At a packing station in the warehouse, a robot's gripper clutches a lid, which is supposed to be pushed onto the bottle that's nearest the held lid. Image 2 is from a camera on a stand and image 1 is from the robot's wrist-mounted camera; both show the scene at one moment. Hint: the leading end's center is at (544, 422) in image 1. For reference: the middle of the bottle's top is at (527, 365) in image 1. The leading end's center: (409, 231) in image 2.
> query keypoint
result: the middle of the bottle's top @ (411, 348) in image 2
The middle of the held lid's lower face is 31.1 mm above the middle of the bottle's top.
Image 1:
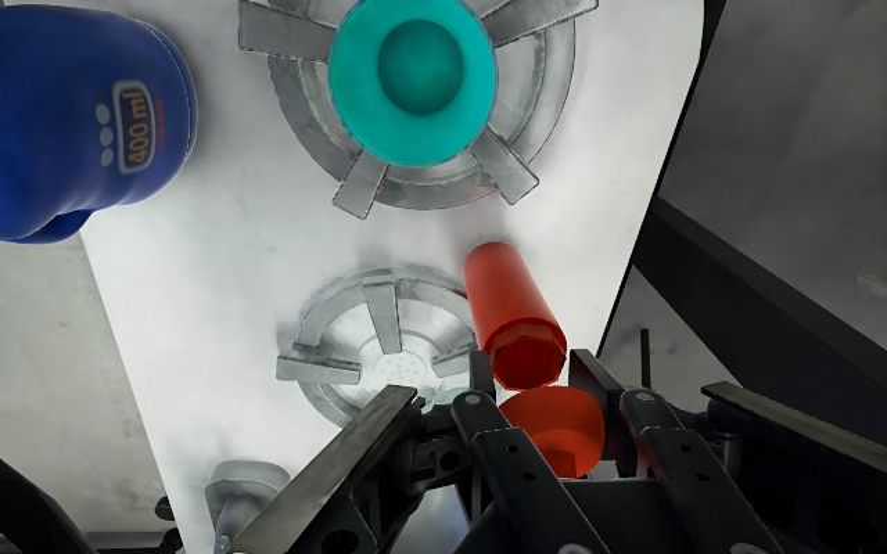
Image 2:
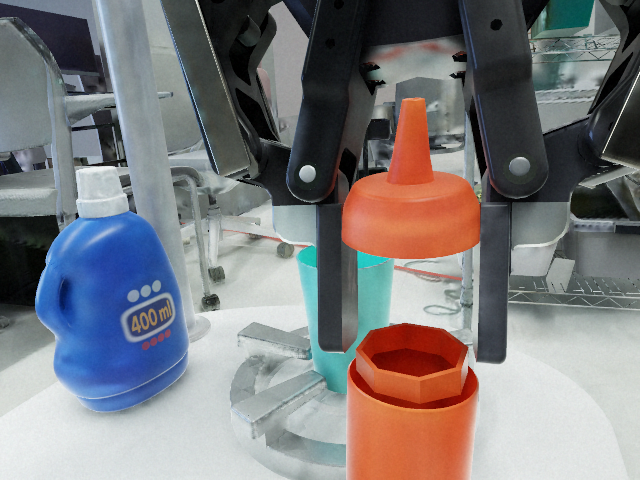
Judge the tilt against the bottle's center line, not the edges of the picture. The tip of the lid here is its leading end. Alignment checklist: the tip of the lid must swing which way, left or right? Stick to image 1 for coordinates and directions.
left
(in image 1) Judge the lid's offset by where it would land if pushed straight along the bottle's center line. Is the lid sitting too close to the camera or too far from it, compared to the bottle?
Too close
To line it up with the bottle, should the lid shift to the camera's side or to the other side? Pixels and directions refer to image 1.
the other side
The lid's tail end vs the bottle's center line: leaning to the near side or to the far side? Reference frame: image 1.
Far side
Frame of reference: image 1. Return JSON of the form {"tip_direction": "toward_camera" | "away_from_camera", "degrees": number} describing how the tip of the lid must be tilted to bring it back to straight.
{"tip_direction": "away_from_camera", "degrees": 6}
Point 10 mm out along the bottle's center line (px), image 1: (532, 383)
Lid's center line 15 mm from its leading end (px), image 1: (555, 466)
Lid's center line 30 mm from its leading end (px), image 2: (407, 109)
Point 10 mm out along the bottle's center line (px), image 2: (411, 313)
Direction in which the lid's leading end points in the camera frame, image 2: [0.09, 0.92, 0.38]
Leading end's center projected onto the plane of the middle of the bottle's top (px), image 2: (409, 341)
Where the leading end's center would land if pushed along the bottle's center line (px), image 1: (526, 358)
